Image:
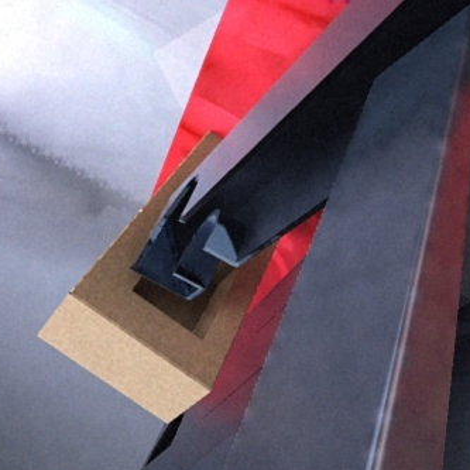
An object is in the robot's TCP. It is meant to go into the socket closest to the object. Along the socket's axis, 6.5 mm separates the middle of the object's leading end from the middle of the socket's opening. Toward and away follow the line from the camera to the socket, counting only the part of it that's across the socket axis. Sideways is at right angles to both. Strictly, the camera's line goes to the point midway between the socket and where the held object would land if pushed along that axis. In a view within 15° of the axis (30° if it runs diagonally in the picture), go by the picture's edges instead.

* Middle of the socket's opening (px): (193, 273)
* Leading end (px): (180, 245)
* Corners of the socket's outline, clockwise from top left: (185, 216), (244, 259), (202, 340), (131, 290)
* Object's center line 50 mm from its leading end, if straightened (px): (254, 162)
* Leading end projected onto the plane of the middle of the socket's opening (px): (171, 254)

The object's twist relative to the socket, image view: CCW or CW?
CCW

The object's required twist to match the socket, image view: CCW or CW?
CW

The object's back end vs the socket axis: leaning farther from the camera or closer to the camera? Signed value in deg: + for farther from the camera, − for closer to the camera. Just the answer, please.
-9

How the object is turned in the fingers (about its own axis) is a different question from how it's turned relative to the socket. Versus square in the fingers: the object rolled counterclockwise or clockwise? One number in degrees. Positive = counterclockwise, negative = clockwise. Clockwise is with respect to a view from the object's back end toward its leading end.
-1

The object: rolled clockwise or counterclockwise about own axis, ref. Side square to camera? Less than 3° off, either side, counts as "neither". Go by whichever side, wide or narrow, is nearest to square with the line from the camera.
Counterclockwise
